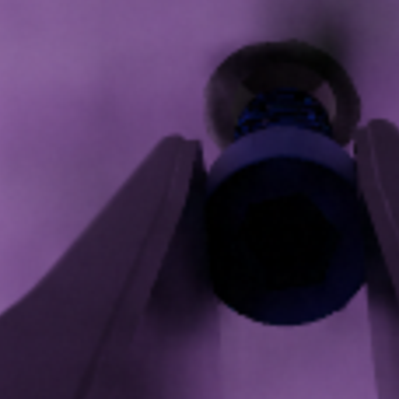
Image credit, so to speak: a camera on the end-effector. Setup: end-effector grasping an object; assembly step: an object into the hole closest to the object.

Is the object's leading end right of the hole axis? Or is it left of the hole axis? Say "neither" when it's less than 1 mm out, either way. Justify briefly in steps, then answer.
Leading end at (284, 133), hole at (284, 109)
Gap along the axis ≈ 3.8 mm
Pushed straight in, it lands at (283, 112)
Its miss has a component of 0.5 px left
Scale that way ≈ 11.75 px/mm
Offset = 0.5 / 11.75 = 0.0 mm
Answer: neither

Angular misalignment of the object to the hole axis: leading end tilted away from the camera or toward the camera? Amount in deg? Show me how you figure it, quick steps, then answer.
Leading end at (284, 133)
20 mm back along its center line: (284, 206)
If it were straight, that would be at (287, 257)
The difference has a component of 48.0 px toward the camera
At about 11.71 px/mm, that's 48.0 / 11.71 = 4.1 mm
Its rear end leans asin(4.1 / 20) = 12° that way, so its leading end points away from the camera
Answer: away, 12 degrees

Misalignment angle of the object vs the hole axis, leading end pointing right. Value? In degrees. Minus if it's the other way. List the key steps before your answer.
Leading end at (284, 133)
20 mm back along its center line: (284, 206)
If it were straight, that would be at (287, 257)
The difference has a component of 1.6 px left
At about 13.53 px/mm, that's 1.6 / 13.53 = 0.1 mm
Its rear end leans asin(0.1 / 20) = 0° that way
Answer: 0
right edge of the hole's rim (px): (336, 107)
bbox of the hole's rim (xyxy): [232, 63, 335, 154]
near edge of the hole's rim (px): (282, 62)
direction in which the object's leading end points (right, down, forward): [0.02, -0.23, 0.97]
